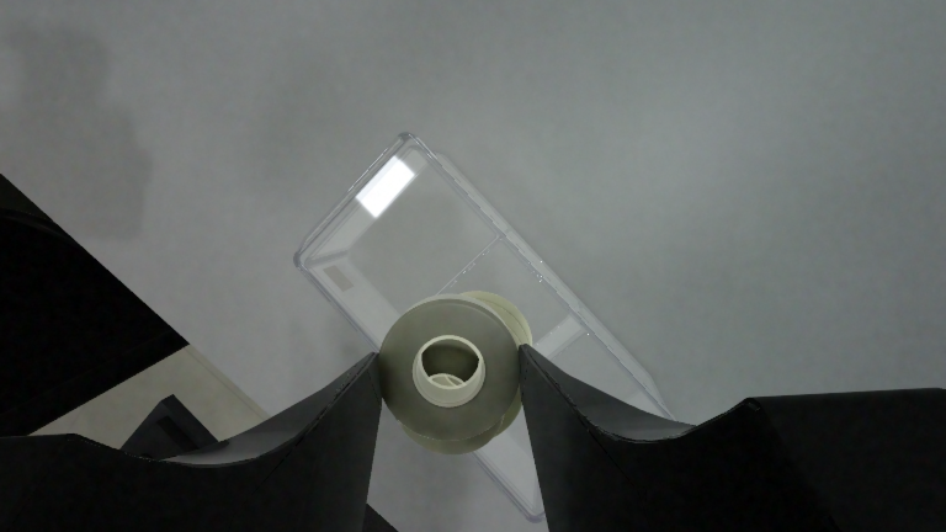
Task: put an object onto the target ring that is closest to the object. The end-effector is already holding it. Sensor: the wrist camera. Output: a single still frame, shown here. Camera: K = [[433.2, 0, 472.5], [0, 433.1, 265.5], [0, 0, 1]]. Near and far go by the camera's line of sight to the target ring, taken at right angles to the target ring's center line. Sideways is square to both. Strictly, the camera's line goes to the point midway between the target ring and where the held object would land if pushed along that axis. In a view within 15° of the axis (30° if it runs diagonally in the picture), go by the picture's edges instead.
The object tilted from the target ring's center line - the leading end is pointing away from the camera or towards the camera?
Away

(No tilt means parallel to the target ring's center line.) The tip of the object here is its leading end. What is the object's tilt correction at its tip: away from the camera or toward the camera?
The tip needs 12.6° toward the camera.

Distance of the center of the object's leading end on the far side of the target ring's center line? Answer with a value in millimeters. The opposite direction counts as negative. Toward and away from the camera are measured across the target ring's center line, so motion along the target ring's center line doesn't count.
-21.5

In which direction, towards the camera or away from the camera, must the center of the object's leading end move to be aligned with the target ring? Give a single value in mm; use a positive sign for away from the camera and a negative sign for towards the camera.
21.5

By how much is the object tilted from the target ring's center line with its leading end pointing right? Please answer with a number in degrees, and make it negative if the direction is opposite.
-7.0
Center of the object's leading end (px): (450, 357)
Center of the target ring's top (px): (445, 402)
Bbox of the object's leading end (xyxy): [385, 293, 514, 420]
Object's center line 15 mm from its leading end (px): (449, 368)
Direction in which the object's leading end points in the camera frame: [-0.02, -0.04, 1.00]
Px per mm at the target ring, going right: 2.5
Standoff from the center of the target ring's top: 7.6 mm
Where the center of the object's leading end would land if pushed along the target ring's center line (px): (455, 349)
